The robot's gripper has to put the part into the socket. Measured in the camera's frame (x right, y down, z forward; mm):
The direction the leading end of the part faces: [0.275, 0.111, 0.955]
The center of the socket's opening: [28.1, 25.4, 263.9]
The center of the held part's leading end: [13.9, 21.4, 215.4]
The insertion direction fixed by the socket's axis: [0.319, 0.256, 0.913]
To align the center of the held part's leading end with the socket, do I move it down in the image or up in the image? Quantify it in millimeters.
9.2 mm up
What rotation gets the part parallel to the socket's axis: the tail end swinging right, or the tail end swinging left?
Left
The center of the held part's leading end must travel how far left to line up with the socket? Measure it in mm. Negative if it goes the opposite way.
+1.8
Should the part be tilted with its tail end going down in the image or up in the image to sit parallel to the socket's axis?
Up
